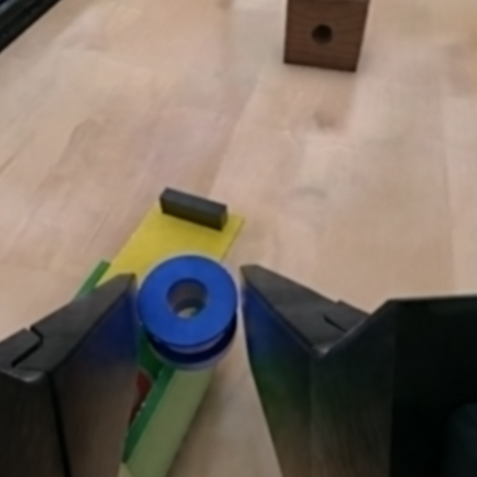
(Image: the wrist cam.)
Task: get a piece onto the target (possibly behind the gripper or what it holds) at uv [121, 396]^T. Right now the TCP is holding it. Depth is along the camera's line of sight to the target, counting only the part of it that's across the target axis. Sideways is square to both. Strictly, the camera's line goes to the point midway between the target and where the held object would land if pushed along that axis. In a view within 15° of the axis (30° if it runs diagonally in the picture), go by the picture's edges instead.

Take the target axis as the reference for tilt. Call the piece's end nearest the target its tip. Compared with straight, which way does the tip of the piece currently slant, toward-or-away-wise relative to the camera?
Away from the camera
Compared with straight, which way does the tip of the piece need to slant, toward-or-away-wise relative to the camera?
Toward the camera
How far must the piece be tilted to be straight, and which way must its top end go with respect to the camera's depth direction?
6 degrees, top end away from the camera
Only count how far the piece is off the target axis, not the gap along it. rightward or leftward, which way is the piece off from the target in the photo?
rightward
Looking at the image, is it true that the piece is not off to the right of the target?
No
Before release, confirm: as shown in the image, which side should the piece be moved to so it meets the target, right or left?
Left
